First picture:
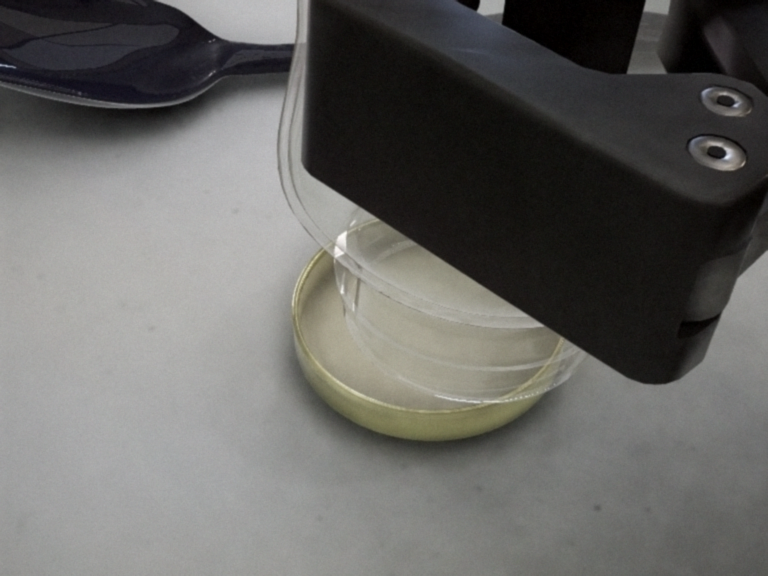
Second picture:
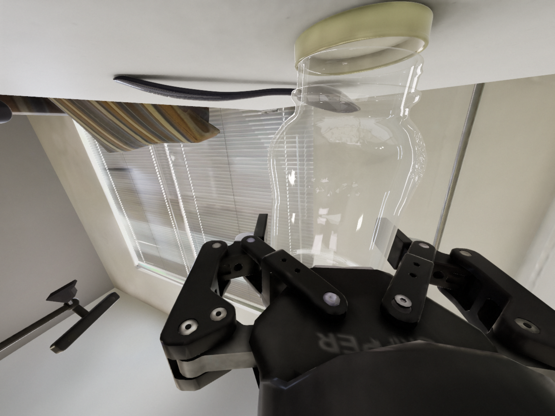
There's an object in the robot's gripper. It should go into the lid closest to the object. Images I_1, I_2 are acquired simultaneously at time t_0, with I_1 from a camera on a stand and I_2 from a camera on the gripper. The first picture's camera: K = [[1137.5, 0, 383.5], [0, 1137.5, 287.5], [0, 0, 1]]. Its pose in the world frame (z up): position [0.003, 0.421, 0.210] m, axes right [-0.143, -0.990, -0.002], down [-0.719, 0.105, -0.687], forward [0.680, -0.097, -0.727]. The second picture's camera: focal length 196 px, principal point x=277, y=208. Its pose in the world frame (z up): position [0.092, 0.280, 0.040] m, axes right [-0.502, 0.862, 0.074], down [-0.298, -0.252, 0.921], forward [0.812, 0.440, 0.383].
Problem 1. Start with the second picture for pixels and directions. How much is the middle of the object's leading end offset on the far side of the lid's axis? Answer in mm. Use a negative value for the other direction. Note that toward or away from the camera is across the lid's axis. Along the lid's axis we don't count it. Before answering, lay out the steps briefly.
The second picture: leading end at x=356, y=64, lid at x=354, y=61
The first picture: leading end at x=469, y=313, lid at x=429, y=304
Let g be the gap along the axis, d the offset away from the second picture's camera, and s the offset to the right in the second picture
s ≈ 0.9 mm
In the second picture it looks 1.6 mm out along the axis: 0.98 g + 0.21 d = 1.6
In the first picture it looks 9.2 mm across the axis (right is positive): -0.87 d - 0.49 s = 9.2
Solving: g = 4.0 mm, d = -11.1 mm
=> -11.1
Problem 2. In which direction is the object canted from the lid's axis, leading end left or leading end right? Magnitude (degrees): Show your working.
Leading end at x=356, y=64
50 mm back along its center line: x=339, y=163
If it were straight, that would be at x=349, y=163
The difference has a component of 10.1 px left
At about 1.73 px/mm, that's 10.1 / 1.73 = 5.8 mm
Its tail end leans asin(5.8 / 50) = 7° that way, so its leading end points right
=> right, 7°
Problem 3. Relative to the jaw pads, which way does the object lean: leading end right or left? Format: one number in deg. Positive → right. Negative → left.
1
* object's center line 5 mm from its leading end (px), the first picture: x=471, y=297
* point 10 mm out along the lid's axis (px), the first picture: x=430, y=274
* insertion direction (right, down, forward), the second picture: [-0.07, -0.92, -0.38]
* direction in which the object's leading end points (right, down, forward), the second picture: [0.04, -0.91, -0.41]
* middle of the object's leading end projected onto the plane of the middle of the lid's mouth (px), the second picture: x=356, y=55
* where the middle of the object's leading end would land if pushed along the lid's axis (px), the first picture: x=468, y=324
